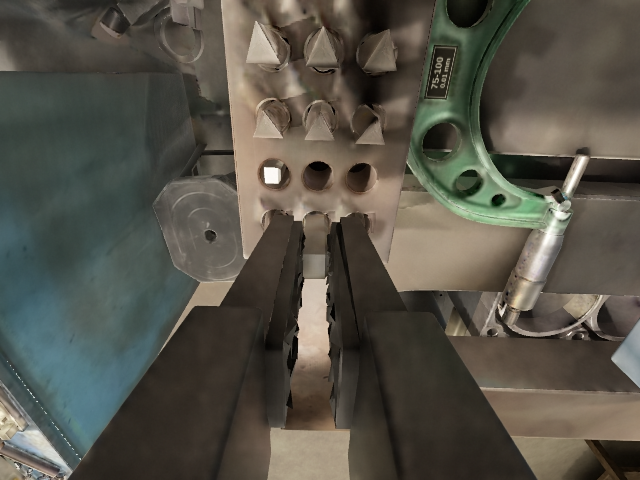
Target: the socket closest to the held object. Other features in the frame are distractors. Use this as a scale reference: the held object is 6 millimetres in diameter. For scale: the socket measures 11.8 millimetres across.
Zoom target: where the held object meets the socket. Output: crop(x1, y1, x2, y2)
crop(260, 120, 440, 300)
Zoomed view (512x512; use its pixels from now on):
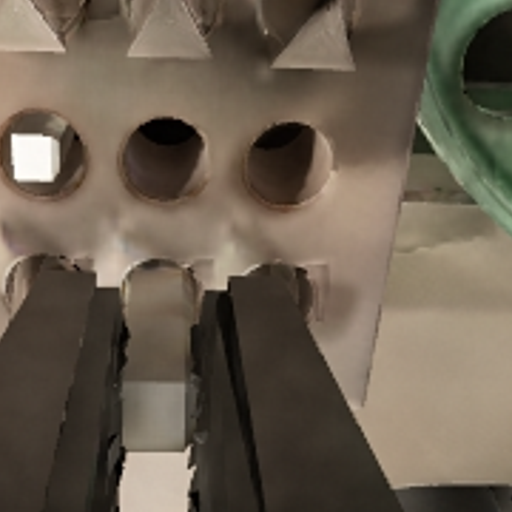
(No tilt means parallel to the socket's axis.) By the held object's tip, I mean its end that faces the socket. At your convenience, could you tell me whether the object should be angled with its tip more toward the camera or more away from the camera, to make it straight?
Toward
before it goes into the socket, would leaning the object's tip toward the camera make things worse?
no
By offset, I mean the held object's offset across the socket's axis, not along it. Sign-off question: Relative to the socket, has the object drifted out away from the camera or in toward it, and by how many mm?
Out away from the camera, 4 mm
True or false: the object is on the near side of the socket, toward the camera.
False
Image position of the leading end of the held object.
[162, 293]
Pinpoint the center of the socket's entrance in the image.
[165, 162]
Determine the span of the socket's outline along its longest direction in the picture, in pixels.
89 px
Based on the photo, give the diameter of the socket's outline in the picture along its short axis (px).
85 px
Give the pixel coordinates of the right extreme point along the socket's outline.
[209, 164]
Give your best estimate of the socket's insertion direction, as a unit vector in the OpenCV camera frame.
[0.01, -0.48, 0.88]
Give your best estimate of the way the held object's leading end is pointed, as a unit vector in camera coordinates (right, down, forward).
[0.00, -0.40, 0.91]
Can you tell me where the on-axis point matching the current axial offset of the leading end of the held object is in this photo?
[160, 258]
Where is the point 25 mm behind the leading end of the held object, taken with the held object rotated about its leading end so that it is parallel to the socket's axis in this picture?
[156, 430]
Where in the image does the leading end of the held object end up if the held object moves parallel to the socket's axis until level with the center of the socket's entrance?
[166, 189]
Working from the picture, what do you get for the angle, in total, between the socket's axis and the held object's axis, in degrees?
5°
